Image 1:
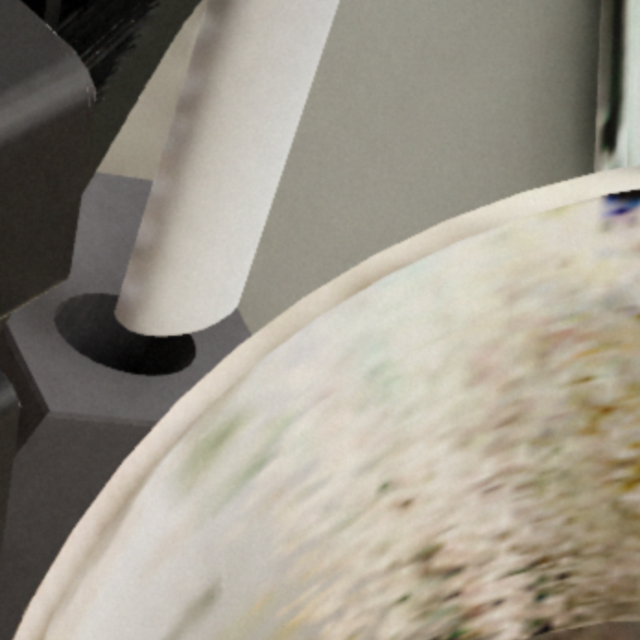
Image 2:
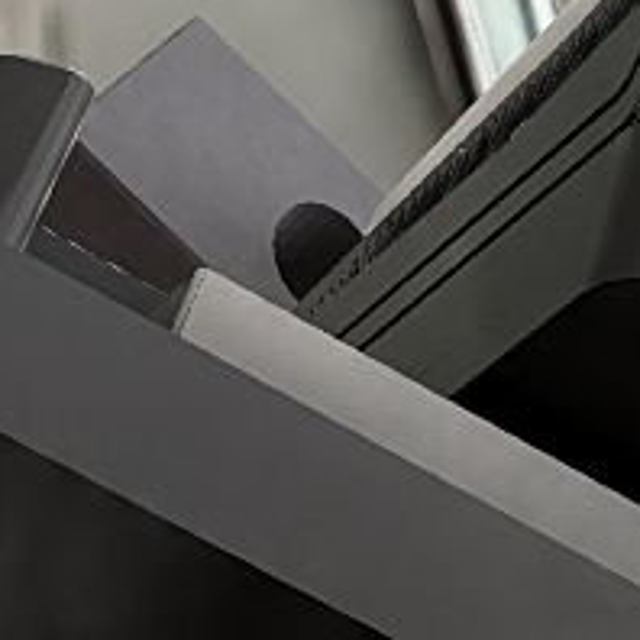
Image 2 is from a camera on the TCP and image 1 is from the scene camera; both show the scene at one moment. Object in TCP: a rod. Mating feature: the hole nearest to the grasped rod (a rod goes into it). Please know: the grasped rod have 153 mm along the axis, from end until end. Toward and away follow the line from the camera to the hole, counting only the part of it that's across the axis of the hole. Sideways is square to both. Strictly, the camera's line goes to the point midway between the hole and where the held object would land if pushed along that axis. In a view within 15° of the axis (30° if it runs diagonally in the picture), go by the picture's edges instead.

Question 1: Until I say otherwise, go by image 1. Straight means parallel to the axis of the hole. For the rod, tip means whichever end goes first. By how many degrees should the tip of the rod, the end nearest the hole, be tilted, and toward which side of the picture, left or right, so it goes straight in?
14° to the left

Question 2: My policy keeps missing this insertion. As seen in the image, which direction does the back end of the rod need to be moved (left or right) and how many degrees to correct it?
Right, 14 degrees

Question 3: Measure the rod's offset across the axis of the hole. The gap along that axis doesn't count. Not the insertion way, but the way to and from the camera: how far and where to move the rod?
2 mm farther from the camera

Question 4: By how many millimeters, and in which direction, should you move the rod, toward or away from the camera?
2 mm away from the camera

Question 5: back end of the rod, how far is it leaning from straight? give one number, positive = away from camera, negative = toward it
-14°

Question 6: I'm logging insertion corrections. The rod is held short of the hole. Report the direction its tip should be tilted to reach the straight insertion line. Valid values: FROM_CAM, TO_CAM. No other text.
TO_CAM

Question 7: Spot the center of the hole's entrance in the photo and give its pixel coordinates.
(126, 334)

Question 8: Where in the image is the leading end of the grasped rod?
(175, 312)

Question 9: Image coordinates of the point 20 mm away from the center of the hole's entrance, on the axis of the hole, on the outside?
(237, 188)

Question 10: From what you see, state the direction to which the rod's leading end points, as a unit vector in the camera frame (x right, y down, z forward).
[-0.21, 0.64, 0.74]

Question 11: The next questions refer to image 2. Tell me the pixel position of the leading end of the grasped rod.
(402, 236)

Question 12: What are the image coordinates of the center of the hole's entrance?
(325, 260)

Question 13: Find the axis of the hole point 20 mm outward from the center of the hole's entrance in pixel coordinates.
(476, 104)

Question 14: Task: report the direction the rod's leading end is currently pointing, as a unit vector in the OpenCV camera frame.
[-0.51, 0.62, 0.60]

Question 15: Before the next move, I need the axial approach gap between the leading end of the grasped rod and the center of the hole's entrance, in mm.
7 mm

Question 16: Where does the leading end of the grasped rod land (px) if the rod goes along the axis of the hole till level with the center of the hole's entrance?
(352, 286)

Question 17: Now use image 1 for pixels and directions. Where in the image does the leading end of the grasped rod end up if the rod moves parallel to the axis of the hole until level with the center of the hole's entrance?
(138, 359)
